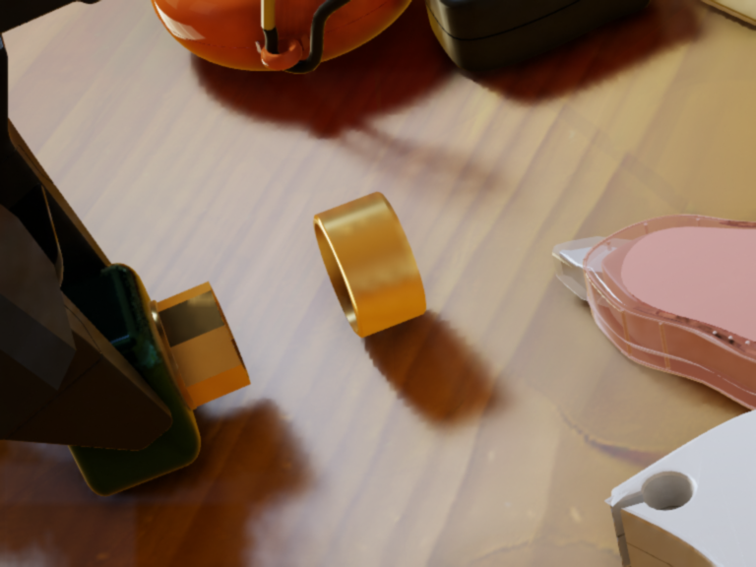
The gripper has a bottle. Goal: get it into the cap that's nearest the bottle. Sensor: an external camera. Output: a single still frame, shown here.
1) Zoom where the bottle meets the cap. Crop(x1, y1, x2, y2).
crop(90, 120, 420, 450)
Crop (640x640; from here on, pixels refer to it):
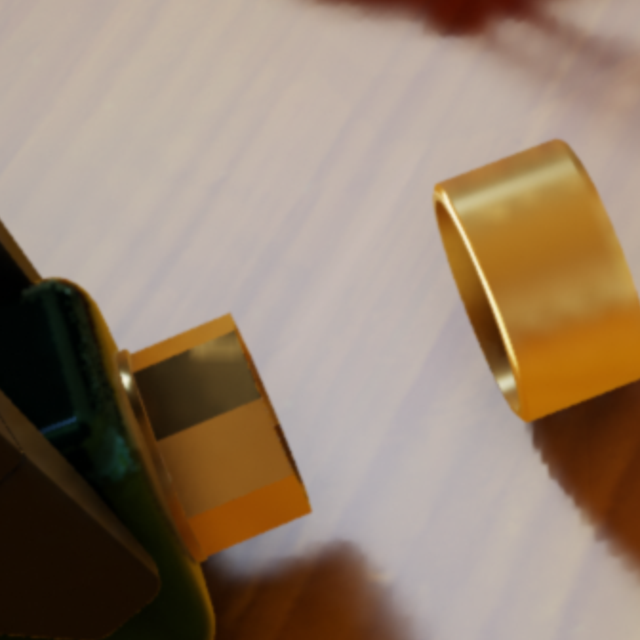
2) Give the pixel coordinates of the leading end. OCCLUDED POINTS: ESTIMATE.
[274, 411]
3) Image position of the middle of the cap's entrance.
[476, 304]
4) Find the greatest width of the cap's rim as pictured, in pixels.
224
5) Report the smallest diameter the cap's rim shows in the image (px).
24
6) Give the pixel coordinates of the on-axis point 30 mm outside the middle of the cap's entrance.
[241, 395]
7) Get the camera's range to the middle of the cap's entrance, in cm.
46.7 cm
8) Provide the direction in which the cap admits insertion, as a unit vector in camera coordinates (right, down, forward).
[0.93, -0.36, 0.13]
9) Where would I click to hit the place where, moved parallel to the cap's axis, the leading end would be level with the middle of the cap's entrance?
[489, 328]
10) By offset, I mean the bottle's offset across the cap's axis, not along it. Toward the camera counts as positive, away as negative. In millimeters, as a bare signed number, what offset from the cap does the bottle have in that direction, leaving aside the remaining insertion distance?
4
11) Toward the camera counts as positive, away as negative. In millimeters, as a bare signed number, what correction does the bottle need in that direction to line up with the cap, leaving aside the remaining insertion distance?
-4
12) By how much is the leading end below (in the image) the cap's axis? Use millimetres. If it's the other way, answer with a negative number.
3
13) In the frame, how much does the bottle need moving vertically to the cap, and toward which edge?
3 mm, toward the top edge
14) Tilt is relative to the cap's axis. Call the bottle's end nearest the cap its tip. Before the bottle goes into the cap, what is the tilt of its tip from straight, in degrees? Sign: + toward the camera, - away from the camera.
+4.4°
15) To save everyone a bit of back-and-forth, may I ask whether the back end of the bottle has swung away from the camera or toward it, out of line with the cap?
Away
